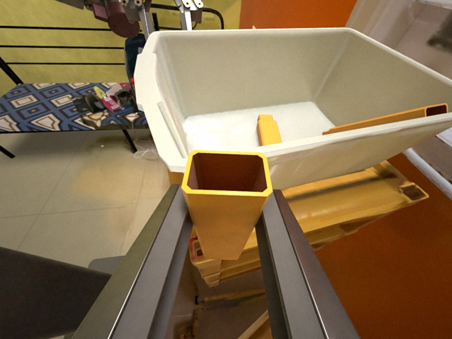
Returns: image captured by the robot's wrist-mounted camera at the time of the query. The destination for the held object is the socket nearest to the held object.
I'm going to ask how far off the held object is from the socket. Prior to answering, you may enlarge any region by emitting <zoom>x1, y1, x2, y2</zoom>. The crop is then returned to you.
<zoom>180, 210, 280, 310</zoom>
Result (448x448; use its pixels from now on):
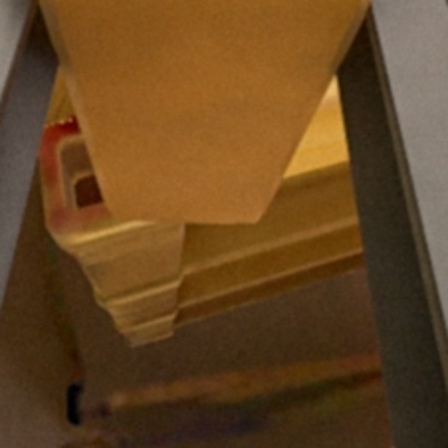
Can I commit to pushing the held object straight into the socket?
Not yet. Roll the held object 16° counterclockwise, as seen from its top. Move the held object 17 mm left and 6 mm up in the image. Then slide it straight in.
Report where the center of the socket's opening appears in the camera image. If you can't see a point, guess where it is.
(115, 160)
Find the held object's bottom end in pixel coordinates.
(186, 185)
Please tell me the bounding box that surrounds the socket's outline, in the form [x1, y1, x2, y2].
[54, 111, 177, 213]
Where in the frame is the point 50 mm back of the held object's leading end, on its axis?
(190, 123)
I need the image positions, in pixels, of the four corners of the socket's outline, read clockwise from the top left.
(54, 138), (161, 111), (177, 182), (64, 213)
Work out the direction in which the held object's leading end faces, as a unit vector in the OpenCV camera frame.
[-0.04, 0.62, 0.78]
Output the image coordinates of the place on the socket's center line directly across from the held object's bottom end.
(114, 158)
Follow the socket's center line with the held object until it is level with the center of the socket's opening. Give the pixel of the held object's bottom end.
(185, 186)
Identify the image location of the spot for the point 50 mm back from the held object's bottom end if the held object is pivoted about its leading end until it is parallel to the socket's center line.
(193, 123)
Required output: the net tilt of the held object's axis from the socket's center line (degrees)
1°
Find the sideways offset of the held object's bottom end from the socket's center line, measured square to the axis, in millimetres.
18 mm
